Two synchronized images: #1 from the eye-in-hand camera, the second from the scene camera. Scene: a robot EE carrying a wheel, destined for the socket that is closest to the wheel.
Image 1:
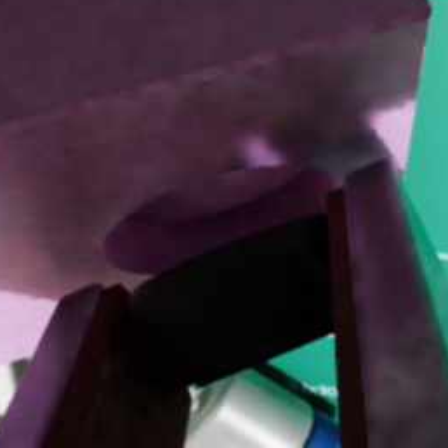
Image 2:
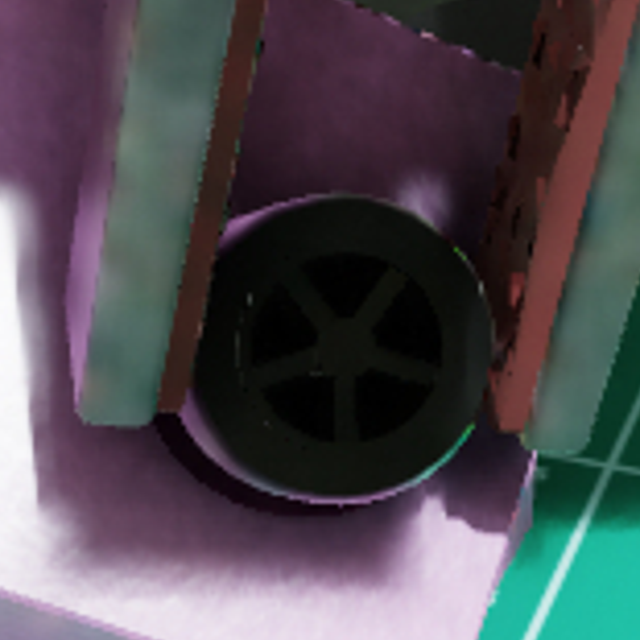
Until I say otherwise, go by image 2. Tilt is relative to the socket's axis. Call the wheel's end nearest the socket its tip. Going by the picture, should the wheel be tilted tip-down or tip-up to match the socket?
tip-down
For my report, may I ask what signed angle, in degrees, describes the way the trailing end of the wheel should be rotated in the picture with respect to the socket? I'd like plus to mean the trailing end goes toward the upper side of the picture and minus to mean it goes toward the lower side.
+13.9°
